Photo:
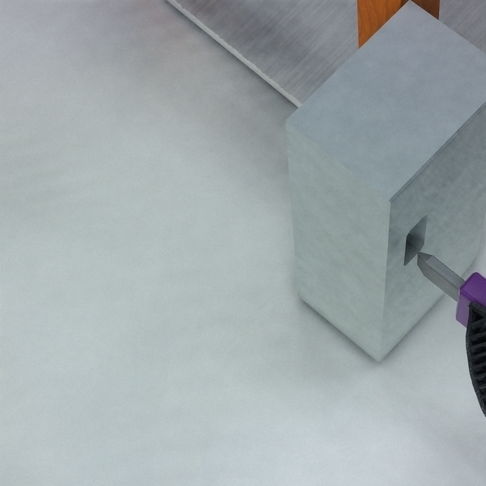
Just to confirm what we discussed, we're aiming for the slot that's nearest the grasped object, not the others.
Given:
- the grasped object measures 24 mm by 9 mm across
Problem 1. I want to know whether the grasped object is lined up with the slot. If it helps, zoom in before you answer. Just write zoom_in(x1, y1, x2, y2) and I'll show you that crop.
zoom_in(360, 180, 480, 300)
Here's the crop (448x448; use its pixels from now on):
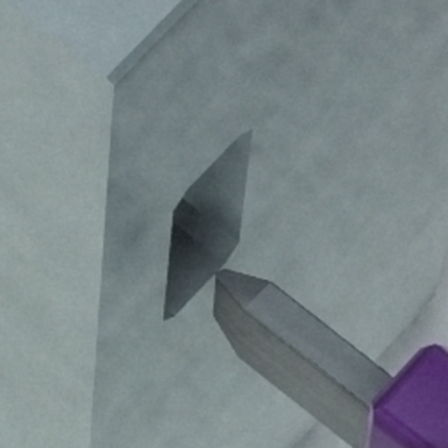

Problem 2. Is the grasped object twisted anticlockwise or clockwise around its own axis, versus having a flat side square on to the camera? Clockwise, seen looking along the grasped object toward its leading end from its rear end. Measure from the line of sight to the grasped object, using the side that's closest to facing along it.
Clockwise

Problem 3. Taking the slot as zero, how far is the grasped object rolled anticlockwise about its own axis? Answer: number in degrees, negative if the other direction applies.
1

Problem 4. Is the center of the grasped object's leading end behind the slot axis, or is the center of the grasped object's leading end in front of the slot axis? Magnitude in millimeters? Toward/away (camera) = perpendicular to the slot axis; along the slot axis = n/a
4 mm in front

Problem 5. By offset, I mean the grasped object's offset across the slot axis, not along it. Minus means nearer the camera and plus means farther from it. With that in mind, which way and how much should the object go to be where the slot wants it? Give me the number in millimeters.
+4 mm

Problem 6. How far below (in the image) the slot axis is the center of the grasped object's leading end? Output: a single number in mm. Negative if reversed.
4

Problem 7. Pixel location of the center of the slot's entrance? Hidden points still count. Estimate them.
(206, 227)

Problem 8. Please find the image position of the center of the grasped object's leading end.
(216, 289)

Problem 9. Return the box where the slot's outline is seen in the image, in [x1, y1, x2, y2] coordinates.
[162, 120, 253, 329]

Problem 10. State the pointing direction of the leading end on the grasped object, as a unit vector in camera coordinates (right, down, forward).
[-0.73, -0.60, 0.33]

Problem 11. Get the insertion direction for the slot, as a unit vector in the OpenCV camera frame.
[-0.73, -0.60, 0.33]

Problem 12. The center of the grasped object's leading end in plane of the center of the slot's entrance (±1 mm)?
No

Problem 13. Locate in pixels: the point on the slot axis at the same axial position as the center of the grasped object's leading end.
(252, 262)

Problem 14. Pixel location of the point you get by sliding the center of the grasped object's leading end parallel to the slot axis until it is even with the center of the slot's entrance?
(170, 253)

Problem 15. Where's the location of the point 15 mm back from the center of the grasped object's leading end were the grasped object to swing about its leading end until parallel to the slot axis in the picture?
(360, 402)

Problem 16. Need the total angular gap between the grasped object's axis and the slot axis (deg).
0
